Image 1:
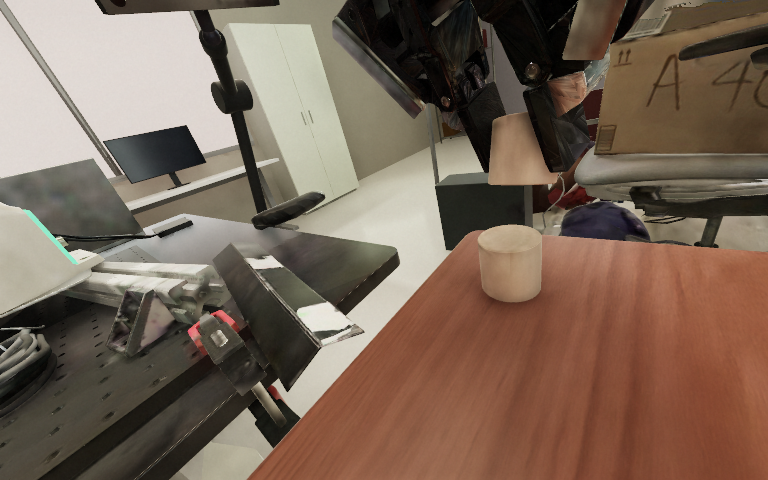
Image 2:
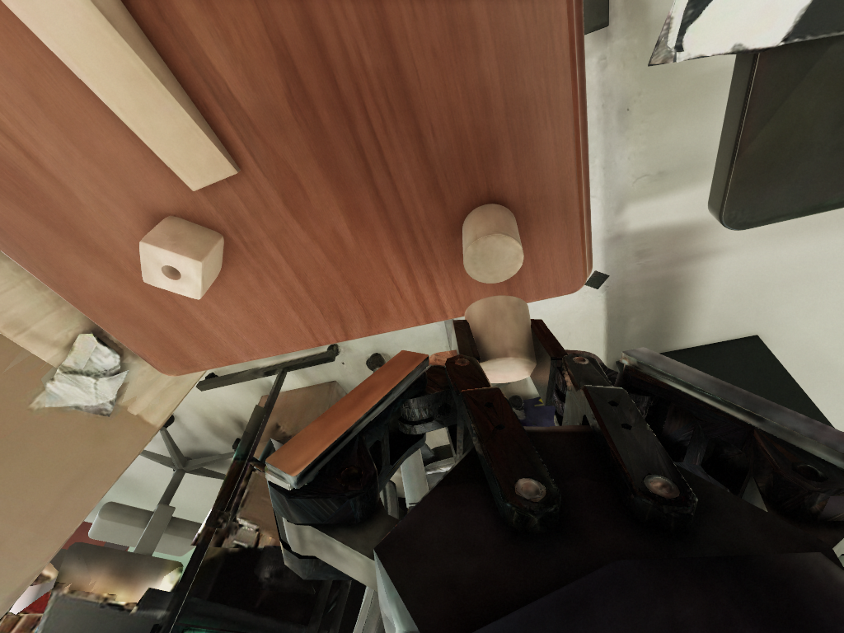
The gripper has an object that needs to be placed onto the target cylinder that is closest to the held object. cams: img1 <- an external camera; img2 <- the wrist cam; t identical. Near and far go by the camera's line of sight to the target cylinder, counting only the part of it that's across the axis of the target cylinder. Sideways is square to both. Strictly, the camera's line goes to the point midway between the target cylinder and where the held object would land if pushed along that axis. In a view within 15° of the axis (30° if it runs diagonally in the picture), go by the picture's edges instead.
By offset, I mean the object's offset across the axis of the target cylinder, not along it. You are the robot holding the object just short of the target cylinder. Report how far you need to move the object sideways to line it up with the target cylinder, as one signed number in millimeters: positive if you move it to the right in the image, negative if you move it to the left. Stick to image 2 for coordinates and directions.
+2 mm

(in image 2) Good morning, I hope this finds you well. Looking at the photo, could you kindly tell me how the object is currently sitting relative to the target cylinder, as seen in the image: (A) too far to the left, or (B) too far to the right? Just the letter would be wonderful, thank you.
A

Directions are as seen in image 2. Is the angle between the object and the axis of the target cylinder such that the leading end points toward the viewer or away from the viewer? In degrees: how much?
toward, 17 deg

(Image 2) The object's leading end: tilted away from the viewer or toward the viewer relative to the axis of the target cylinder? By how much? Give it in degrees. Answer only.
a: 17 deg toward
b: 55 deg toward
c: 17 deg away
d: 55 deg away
a

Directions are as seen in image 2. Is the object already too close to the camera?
No

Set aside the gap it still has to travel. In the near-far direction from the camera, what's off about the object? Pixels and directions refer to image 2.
It's too far from the camera.

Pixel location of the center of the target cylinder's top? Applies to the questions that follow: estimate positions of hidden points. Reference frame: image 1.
(508, 237)

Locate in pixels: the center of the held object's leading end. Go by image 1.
(520, 183)

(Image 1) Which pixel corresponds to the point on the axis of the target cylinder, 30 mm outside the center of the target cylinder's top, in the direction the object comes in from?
(504, 178)

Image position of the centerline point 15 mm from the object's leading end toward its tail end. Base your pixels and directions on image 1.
(523, 150)

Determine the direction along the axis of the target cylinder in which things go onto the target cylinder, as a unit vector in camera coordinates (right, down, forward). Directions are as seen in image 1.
[0.25, 0.87, 0.42]

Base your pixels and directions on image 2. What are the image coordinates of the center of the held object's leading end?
(496, 312)

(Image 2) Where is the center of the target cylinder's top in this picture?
(493, 260)

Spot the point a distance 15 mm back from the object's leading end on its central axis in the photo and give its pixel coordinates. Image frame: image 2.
(499, 341)

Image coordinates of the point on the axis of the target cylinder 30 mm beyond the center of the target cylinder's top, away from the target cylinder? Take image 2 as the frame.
(499, 301)

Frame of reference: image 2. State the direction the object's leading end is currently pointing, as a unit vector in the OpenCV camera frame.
[-0.01, -0.86, 0.50]

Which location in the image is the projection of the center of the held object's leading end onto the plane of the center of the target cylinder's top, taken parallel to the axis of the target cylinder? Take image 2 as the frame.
(491, 280)

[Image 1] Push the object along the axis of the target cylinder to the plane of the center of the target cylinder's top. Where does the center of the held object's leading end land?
(522, 226)
